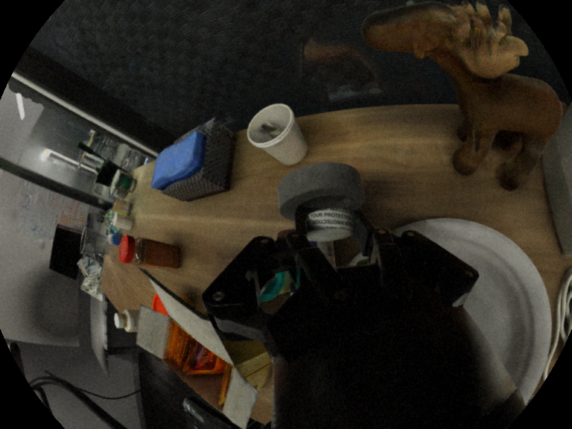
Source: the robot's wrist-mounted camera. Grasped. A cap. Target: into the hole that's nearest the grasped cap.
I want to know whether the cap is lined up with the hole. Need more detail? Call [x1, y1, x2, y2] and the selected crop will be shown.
[270, 170, 370, 270]
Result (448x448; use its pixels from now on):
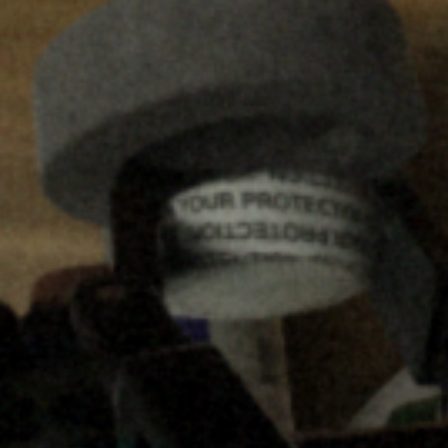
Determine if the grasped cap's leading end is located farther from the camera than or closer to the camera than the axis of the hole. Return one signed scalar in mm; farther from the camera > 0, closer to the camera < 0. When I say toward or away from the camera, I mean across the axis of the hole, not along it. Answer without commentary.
-0.1
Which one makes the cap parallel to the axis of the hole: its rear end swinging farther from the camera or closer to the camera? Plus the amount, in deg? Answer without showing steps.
Farther, 3°
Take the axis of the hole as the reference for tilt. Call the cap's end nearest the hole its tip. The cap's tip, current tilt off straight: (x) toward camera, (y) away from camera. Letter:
y
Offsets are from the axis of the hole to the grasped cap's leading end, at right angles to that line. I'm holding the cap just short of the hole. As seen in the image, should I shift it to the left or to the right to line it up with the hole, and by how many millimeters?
To the left, 2.3 mm
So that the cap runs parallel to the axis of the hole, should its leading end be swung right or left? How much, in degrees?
Left, 3°
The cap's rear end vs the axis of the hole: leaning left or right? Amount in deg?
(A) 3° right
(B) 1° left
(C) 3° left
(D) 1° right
C
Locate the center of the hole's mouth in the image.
(237, 169)
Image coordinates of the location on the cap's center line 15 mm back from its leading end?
(266, 290)
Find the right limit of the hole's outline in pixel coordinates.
(358, 148)
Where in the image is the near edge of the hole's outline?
(227, 120)
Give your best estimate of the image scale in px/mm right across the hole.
5.4
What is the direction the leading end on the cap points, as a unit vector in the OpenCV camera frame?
[-0.04, -0.92, 0.39]
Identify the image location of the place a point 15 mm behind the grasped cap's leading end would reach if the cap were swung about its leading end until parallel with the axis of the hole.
(270, 290)
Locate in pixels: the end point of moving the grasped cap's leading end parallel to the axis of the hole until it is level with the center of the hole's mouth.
(249, 166)
